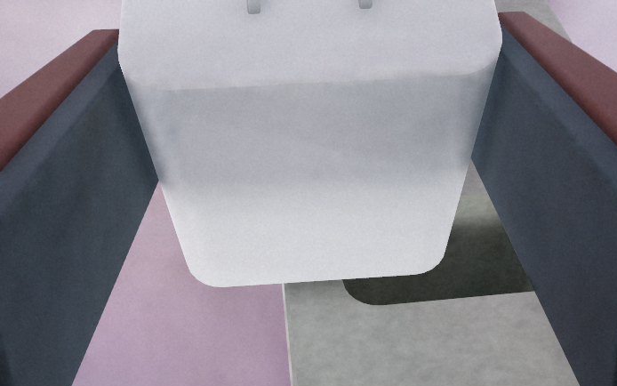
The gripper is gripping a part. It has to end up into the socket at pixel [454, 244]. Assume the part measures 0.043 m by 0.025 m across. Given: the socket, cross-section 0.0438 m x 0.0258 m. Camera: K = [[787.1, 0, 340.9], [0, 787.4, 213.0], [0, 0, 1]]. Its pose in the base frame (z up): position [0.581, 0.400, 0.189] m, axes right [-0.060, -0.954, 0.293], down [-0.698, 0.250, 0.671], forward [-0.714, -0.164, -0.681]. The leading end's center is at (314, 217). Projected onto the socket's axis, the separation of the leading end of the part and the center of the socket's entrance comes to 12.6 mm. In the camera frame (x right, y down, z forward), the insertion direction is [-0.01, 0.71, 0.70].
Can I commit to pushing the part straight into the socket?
Not yet. Swing the part's tail end 15 degrees farther from the camera, pivoting on its leading end. Roll it 2 degrees counterclockwise, as seen from its tail end. Shift the part 0.025 m right and 0.008 m farther from the camera. Then guide it straight in.

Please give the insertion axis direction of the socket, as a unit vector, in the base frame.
[-1.00, 0.07, 0.00]

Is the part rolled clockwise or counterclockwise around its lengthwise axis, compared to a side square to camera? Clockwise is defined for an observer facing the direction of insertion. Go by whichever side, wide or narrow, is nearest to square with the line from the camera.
counterclockwise

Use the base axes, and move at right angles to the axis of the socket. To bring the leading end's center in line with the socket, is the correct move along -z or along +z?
+z

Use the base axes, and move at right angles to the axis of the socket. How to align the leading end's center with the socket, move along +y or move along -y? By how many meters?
-y, 0.026 m

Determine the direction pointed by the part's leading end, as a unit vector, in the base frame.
[-0.97, 0.00, -0.25]

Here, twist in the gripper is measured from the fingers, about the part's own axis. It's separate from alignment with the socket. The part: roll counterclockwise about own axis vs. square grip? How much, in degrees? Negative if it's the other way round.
2

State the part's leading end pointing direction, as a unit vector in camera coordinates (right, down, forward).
[-0.02, 0.51, 0.86]

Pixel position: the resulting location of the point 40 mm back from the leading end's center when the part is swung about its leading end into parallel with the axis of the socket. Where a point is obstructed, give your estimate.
(309, 7)

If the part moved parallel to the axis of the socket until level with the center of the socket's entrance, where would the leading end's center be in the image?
(316, 266)
